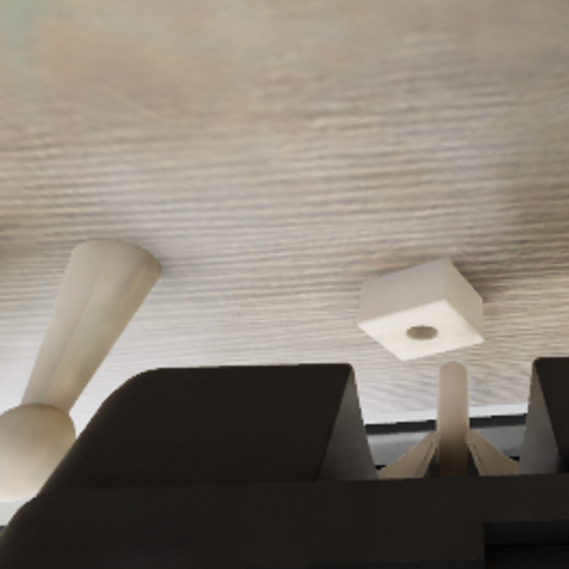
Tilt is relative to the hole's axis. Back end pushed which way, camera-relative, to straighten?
Away from the camera.
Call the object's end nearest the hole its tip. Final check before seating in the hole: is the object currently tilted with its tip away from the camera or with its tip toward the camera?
It is tilted with its tip 22° away from the camera.
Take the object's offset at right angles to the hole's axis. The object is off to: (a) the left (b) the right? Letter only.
b
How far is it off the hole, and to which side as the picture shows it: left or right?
9.3 mm to the right
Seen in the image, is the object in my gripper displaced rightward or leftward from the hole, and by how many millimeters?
Rightward, 9.3 mm
